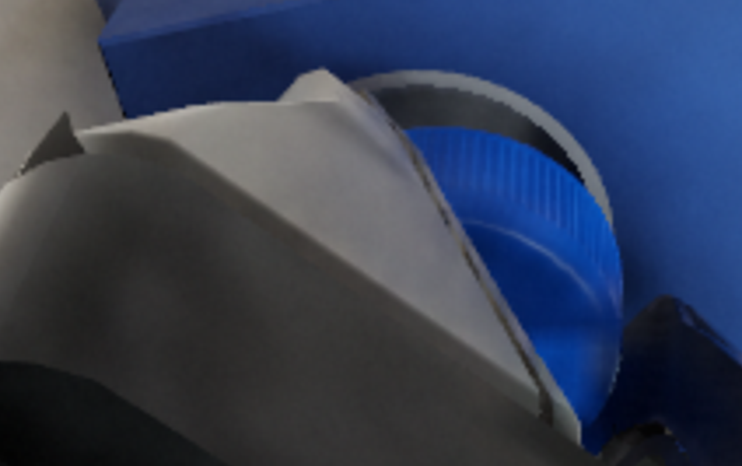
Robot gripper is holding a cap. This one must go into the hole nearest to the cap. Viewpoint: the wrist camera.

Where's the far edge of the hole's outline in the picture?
(406, 377)
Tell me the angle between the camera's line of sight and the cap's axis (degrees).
34 degrees
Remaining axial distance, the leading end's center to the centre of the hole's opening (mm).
6.9 mm
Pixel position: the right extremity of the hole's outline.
(595, 264)
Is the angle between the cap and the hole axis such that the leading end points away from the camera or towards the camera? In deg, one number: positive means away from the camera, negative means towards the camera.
-1
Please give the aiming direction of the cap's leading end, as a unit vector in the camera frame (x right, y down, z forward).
[0.05, -0.46, 0.89]
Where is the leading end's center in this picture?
(446, 278)
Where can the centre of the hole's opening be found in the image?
(427, 239)
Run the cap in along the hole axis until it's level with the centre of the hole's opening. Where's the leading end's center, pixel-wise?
(452, 237)
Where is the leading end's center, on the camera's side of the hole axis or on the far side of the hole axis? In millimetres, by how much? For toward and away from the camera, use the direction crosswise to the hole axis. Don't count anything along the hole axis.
Camera's side, 0.6 mm
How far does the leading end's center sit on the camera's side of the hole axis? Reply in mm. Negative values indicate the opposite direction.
0.6
